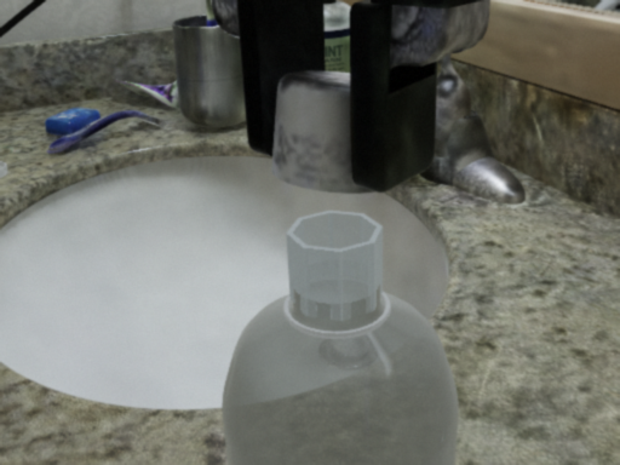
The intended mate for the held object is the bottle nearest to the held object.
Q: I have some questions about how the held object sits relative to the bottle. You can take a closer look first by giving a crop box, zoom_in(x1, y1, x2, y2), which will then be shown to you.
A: zoom_in(200, 50, 460, 310)
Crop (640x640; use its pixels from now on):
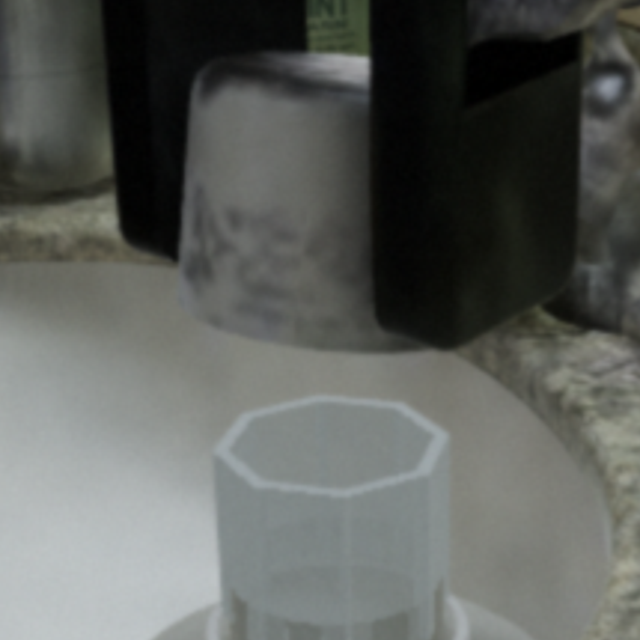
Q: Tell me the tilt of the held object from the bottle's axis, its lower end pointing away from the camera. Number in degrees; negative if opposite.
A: -7
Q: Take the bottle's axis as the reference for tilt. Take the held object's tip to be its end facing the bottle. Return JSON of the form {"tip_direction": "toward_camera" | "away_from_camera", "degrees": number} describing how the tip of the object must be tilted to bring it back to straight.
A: {"tip_direction": "away_from_camera", "degrees": 7}
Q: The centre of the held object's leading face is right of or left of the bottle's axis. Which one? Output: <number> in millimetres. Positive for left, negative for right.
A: 0.1
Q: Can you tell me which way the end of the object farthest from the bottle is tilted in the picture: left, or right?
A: Right
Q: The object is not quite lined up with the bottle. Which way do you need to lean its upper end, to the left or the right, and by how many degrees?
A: To the left, 7°
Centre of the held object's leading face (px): (327, 308)
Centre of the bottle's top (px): (332, 441)
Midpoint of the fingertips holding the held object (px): (335, 273)
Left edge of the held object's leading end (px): (176, 295)
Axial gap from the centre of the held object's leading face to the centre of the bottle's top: 13.9 mm
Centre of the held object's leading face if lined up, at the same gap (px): (327, 309)
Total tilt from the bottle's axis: 10°
